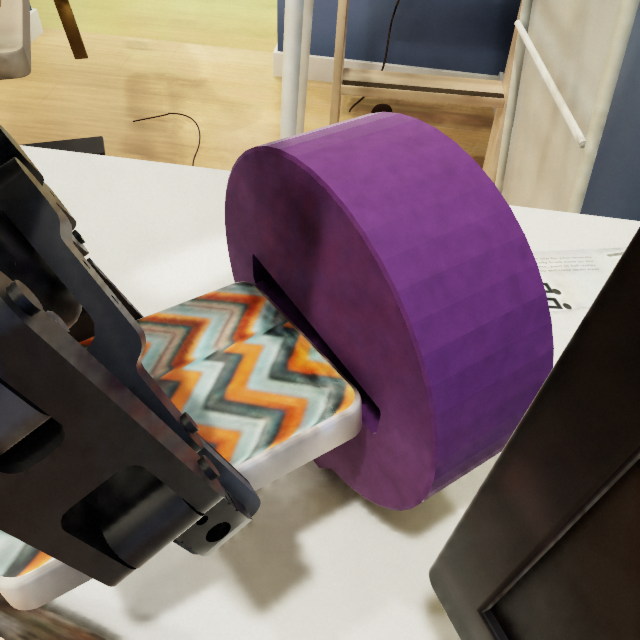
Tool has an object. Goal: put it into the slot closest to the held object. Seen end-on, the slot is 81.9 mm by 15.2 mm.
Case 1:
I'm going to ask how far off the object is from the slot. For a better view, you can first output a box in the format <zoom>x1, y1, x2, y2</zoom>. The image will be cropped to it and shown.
<zoom>150, 170, 510, 530</zoom>
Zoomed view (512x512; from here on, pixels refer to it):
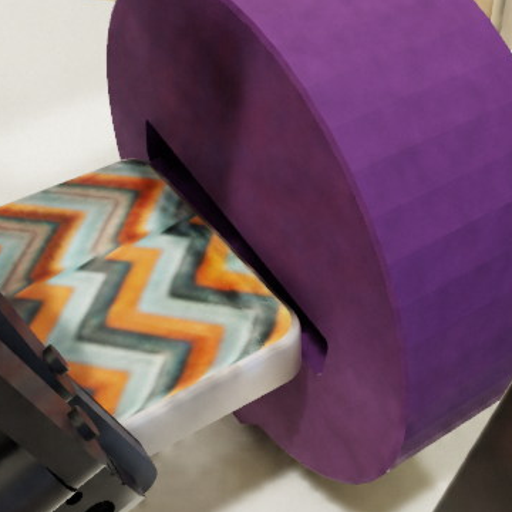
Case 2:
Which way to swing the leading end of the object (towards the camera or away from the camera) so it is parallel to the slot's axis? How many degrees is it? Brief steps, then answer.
Leading end at (218, 248)
30 mm back along its center line: (106, 298)
If it were straight, that would be at (107, 298)
The difference has a component of 0.4 px away from the camera
At about 0.92 px/mm, that's 0.4 / 0.92 = 0.4 mm
Its rear end leans asin(0.4 / 30) = 1° that way, so its leading end points towards the camera
Final answer: away, 1°
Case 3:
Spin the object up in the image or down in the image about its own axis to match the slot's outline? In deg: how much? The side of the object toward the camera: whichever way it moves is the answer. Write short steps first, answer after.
Across its leading end, its midline runs from (216, 226) to (220, 269)
Matched to the slot, that would run from (219, 229) to (217, 265)
So it's rolled about 11° up in the image
Final answer: down, 11°
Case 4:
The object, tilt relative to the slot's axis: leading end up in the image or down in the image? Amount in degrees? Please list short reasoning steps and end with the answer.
Leading end at (218, 248)
30 mm back along its center line: (106, 298)
If it were straight, that would be at (107, 298)
The difference has a component of 0.9 px up in the image
At about 4.34 px/mm, that's 0.9 / 4.34 = 0.2 mm
Its rear end leans asin(0.2 / 30) = 0° that way
Final answer: 0°
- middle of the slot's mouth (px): (225, 237)
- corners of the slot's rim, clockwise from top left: (145, 116), (329, 343), (320, 380), (147, 157)
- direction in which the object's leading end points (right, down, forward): [0.85, -0.37, 0.38]
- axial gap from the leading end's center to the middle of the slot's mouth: 2.5 mm
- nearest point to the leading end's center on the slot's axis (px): (216, 241)
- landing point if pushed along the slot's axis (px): (227, 244)
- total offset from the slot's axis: 1.8 mm
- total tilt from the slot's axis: 1°
